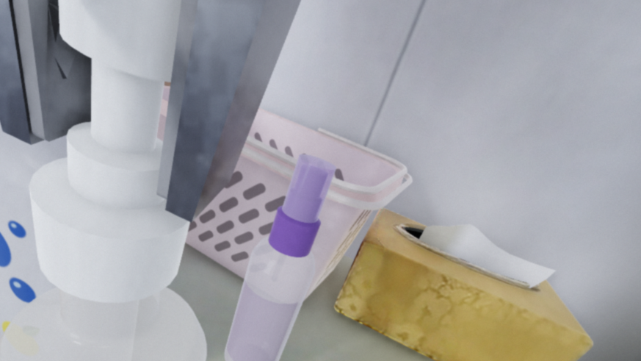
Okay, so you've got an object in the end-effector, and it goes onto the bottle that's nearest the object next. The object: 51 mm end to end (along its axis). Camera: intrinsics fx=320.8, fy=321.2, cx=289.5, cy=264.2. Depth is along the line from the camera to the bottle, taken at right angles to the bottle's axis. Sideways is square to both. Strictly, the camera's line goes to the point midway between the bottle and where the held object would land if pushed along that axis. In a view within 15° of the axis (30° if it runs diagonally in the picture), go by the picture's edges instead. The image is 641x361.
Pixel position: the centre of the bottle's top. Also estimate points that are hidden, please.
(112, 308)

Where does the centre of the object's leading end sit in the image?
(115, 256)

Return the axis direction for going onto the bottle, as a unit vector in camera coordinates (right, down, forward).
[-0.29, 0.81, 0.51]

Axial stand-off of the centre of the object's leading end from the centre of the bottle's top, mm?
14 mm

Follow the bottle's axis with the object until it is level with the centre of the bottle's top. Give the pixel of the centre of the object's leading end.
(114, 308)

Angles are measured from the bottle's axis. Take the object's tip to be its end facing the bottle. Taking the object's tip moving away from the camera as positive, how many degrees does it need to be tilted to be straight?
-10°

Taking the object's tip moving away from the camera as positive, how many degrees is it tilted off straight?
10°

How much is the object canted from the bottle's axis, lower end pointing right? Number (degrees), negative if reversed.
-1
